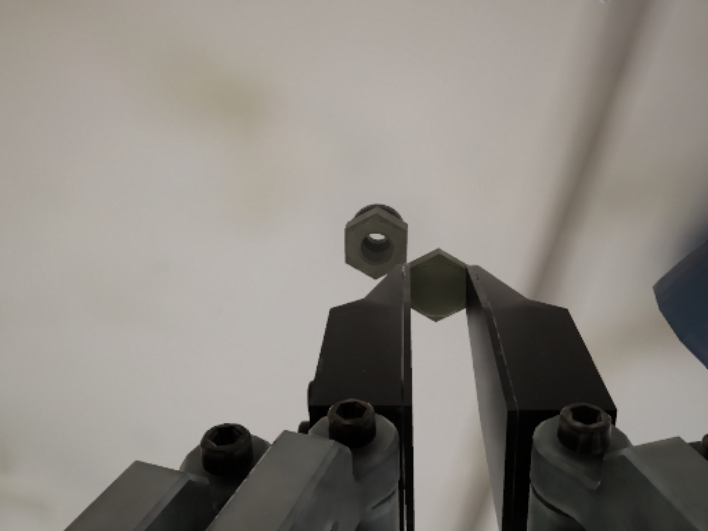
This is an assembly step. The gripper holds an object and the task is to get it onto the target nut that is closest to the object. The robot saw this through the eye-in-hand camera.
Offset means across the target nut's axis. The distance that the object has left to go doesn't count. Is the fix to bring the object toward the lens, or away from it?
Toward the lens, 2 mm.

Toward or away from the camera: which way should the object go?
Toward the camera

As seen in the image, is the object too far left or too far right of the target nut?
Too far right

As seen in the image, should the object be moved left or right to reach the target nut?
Left
